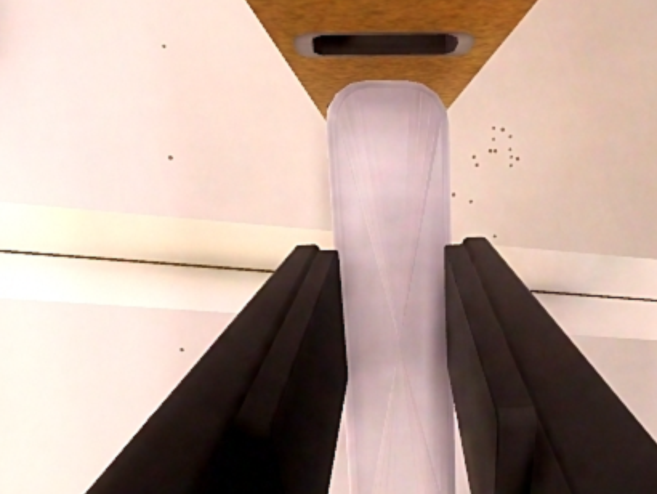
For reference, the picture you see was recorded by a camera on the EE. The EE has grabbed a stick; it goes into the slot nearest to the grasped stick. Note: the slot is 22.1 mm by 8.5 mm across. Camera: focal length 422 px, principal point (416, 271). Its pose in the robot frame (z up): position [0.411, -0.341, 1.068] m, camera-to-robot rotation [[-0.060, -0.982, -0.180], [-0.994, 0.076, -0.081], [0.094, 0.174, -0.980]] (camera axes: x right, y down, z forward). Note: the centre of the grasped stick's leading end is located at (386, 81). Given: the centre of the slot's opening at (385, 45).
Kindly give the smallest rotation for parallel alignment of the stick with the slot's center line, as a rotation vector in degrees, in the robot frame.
[0, 0, 0]
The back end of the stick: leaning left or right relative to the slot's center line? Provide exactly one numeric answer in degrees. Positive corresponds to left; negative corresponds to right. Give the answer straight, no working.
0
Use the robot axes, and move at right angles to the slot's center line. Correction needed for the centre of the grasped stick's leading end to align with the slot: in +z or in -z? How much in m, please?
+z, 0.0051 m
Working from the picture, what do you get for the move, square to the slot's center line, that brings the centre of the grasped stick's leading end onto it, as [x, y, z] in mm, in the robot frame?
[0.0, 0.1, 5.1]
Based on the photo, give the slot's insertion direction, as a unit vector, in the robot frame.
[1.00, -0.02, 0.00]
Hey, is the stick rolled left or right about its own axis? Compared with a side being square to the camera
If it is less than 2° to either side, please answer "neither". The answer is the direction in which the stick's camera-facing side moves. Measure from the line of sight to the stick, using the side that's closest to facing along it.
Right
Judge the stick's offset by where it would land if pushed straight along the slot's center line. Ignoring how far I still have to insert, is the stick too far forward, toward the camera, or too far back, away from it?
It's too far back.
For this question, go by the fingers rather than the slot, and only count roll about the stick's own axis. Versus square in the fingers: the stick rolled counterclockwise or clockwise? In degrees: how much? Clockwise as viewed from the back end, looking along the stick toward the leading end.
Clockwise, 7°
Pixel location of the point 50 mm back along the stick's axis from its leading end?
(398, 369)
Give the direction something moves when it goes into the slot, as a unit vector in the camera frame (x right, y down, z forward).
[-0.04, -0.98, -0.18]
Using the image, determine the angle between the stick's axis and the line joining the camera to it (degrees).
76°
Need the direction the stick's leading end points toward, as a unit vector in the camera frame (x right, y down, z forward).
[-0.03, -0.98, -0.17]
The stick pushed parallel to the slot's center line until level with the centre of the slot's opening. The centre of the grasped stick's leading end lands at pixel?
(385, 56)
